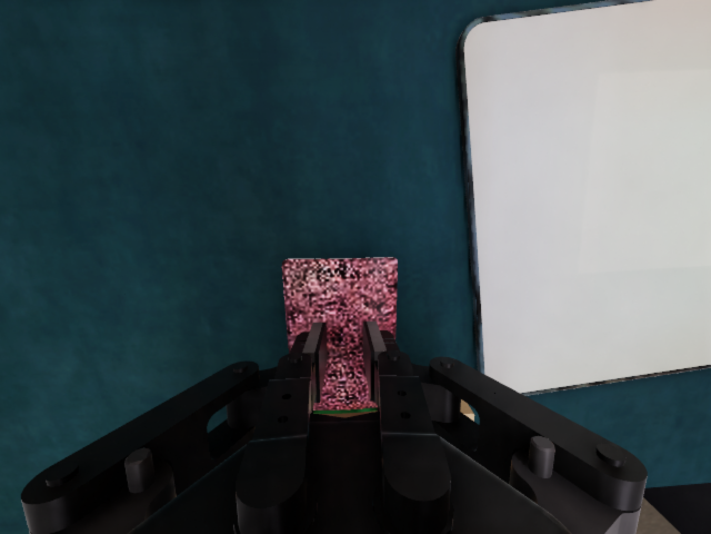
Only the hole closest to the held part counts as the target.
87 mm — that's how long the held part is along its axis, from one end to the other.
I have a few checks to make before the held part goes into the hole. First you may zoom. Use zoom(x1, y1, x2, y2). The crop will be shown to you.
zoom(240, 210, 470, 440)
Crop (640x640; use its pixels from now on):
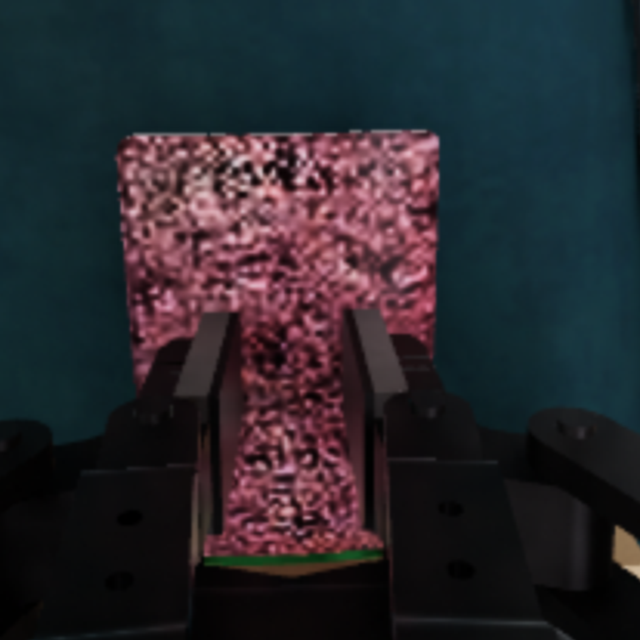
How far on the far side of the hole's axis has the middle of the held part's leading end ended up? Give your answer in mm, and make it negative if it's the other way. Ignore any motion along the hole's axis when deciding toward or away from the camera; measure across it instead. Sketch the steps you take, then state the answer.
Leading end at [288, 551], hole at [285, 556]
Gap along the axis ≈ 0.7 mm
Pushed straight in, it lands at [288, 554]
Its miss has a component of 1.9 px away from the camera
Scale that way ≈ 3.31 px/mm
Offset = 1.9 / 3.31 = 0.6 mm
Answer: 0.6
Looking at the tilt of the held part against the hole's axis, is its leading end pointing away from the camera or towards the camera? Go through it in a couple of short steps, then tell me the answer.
If it were straight, the held part would be seen about 53° from end-on
It's seen about 49° from end-on
Its tail end leans 53 - 49 = 4° towards the camera, so its leading end points away from the camera
Answer: away
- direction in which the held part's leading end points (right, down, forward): [0.01, 0.96, 0.27]
